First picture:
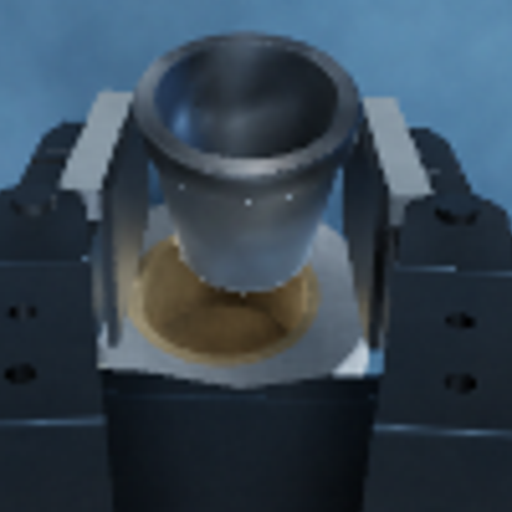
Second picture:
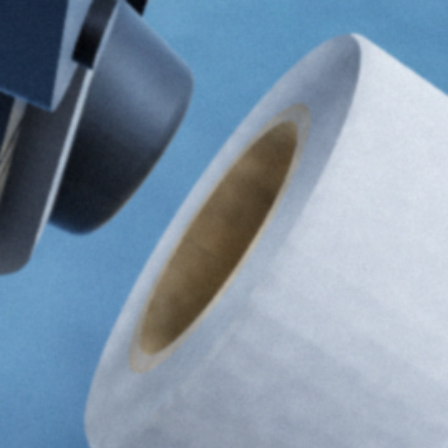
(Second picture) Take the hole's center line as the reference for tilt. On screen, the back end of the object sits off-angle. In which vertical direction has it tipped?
Up
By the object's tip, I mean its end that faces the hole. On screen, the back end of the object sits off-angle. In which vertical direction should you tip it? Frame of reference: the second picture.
Down
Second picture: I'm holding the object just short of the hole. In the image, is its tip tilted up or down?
Down
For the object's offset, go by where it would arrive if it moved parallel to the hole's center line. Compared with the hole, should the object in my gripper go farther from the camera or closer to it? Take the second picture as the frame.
It should go closer to the camera.
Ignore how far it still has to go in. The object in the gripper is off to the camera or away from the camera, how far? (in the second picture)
Away from the camera, 2.6 mm.
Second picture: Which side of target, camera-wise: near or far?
Far.
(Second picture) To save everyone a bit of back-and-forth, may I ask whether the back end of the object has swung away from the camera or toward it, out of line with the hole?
Toward
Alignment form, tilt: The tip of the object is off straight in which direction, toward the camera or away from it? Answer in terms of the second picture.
The tip is off straight by 2° away from the camera.
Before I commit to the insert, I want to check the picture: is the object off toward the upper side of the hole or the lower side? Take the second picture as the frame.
It's off toward the upper side in the picture.
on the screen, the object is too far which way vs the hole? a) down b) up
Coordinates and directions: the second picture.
b
